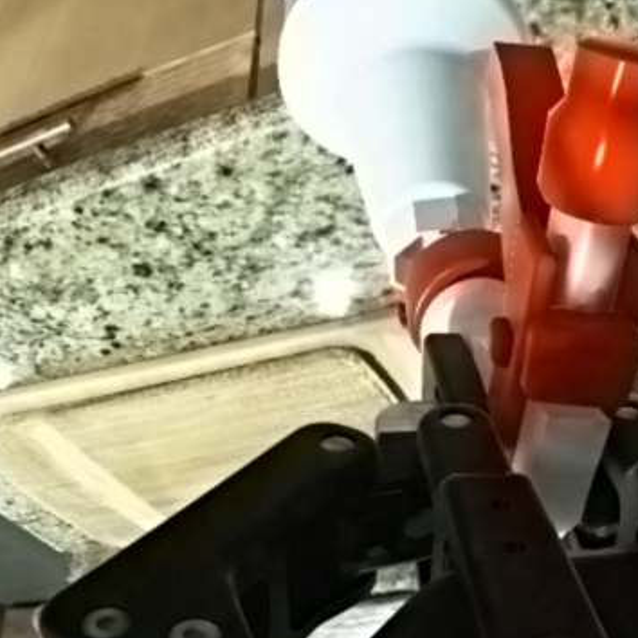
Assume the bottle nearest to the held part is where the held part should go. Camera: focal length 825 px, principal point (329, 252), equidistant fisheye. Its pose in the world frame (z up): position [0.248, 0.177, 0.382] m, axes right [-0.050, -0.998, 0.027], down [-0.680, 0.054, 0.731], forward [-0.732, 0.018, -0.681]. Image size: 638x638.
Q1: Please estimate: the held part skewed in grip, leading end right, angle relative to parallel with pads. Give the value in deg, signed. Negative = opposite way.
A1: 1
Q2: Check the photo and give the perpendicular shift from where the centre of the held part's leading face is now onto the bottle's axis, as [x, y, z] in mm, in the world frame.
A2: [-1.6, 6.7, 0.0]
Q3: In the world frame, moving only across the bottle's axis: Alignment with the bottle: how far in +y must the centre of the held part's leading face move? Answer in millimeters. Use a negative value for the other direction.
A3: 6.7
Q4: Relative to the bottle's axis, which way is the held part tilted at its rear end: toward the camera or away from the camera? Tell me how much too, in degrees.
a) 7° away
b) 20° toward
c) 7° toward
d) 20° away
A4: b
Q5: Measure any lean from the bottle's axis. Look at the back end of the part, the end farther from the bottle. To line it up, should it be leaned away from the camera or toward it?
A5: Away
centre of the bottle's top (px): (439, 265)
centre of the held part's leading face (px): (470, 289)
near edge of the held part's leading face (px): (460, 230)
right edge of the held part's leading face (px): (536, 276)
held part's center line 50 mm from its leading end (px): (504, 417)
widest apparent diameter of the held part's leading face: 134 px
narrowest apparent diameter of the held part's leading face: 114 px
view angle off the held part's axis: 31°
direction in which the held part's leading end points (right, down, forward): [0.01, -0.46, 0.89]
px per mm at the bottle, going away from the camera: 2.6
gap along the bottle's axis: 9.9 mm
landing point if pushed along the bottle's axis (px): (465, 259)
